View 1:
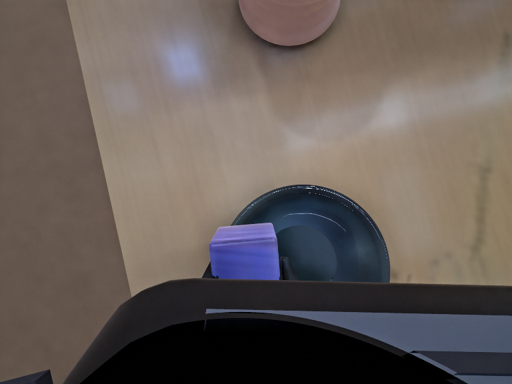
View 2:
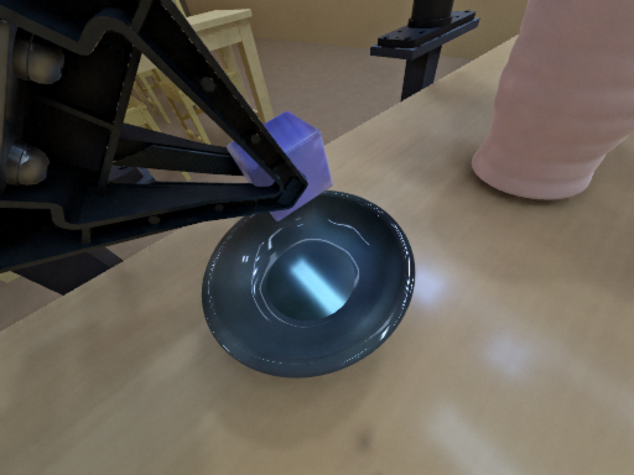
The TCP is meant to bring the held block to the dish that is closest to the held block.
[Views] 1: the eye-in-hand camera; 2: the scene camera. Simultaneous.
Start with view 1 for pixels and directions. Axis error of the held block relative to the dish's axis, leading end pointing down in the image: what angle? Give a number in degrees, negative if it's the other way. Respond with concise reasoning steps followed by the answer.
Leading end at [247, 255]
20 mm back along its center line: [246, 271]
If it were straight, that would be at [245, 264]
The difference has a component of 6.5 px down in the image
At about 2.37 px/mm, that's 6.5 / 2.37 = 2.7 mm
Its tail end leans asin(2.7 / 20) = 8° that way, so its leading end points up in the image
So: -8

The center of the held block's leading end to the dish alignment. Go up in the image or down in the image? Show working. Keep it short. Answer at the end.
Leading end at [247, 255], dish at [303, 270]
Gap along the axis ≈ 12.3 mm
Pushed straight in, it lands at [248, 250]
Its miss has a component of 19.8 px up in the image
Scale that way ≈ 1.86 px/mm
Offset = 19.8 / 1.86 = 10.6 mm
So: down
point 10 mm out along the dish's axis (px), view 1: [306, 275]
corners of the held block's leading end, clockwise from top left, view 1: [217, 226], [272, 221], [277, 283], [223, 287]
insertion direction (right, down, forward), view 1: [0.02, 0.03, 1.00]
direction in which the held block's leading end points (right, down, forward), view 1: [-0.01, -0.11, 0.99]
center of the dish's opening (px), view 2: [303, 255]
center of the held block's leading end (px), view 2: [293, 190]
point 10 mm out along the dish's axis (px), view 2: [299, 241]
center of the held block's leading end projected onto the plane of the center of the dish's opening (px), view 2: [297, 208]
